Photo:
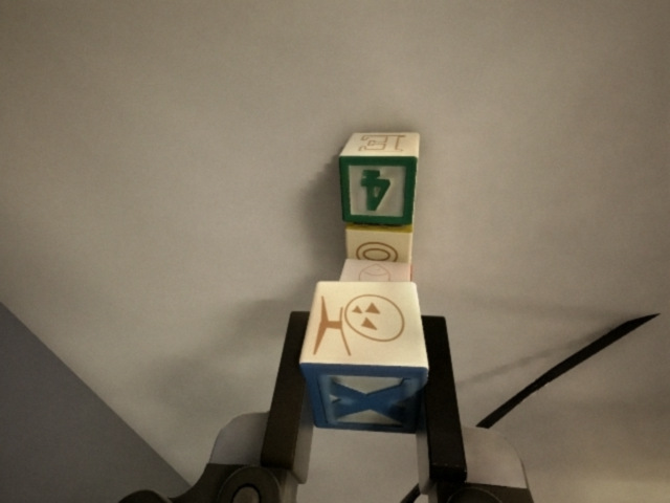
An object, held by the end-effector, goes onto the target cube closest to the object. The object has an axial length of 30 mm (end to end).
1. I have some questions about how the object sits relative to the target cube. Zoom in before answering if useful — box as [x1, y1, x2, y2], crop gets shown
[260, 180, 530, 450]
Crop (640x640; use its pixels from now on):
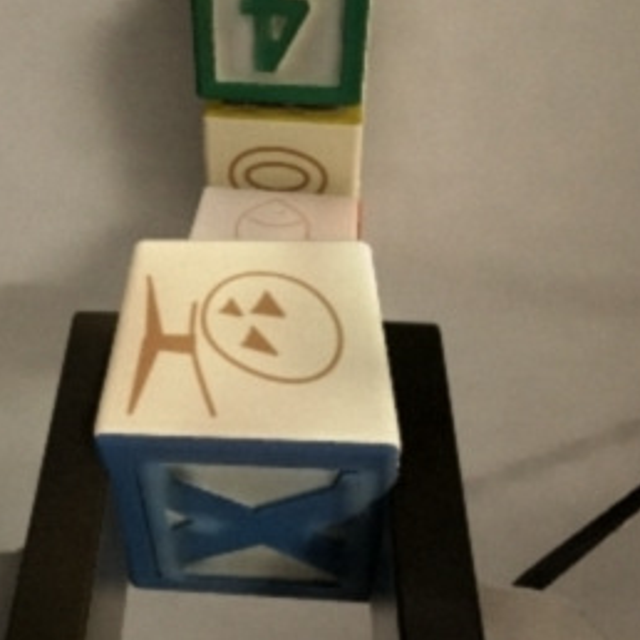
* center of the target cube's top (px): (279,154)
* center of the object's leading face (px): (254,319)
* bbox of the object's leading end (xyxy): [134, 235, 371, 392]
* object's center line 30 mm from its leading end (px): (246,525)
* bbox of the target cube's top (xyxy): [199, 114, 363, 193]
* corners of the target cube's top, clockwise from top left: (199,114), (363,122), (358,193), (204,183)
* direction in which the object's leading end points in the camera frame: [0.11, -0.57, 0.81]
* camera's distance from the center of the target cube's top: 14.8 cm
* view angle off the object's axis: 46°
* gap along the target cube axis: 47 mm
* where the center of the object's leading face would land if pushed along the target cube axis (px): (289,134)
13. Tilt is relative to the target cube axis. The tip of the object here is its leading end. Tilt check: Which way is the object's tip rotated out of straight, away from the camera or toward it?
The tip is rotated 2° away from the camera.
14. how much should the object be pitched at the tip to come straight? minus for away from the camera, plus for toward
+2°
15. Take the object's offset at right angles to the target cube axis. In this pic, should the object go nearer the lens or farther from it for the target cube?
Farther
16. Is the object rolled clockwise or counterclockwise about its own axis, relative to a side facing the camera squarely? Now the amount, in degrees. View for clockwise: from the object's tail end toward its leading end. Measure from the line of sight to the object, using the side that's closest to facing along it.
counterclockwise, 4°
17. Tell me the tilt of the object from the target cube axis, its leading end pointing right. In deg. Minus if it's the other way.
-6
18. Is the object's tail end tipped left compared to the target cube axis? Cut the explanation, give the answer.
no
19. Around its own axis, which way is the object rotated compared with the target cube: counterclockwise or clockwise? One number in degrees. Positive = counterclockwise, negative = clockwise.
1
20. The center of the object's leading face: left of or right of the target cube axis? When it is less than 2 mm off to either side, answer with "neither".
neither
